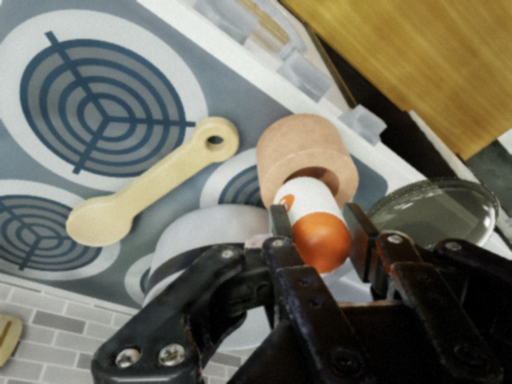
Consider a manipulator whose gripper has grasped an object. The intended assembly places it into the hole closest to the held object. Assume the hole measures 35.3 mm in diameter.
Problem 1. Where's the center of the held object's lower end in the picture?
(302, 204)
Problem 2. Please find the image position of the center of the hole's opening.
(309, 189)
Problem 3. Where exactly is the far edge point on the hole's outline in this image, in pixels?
(314, 209)
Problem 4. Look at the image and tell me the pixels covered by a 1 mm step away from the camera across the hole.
1.2
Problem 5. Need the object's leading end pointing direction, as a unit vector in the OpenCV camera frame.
[-0.03, -0.33, 0.94]
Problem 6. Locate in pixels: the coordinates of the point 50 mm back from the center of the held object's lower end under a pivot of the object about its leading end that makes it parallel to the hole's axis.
(321, 278)
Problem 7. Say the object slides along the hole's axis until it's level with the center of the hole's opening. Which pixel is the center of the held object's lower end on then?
(300, 194)
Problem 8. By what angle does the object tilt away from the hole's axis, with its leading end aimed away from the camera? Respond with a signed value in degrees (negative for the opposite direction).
24
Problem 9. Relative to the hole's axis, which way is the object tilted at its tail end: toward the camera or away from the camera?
toward
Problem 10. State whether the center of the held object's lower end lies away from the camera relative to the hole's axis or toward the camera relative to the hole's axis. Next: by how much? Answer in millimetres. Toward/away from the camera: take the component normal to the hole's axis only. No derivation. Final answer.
away, 2 mm
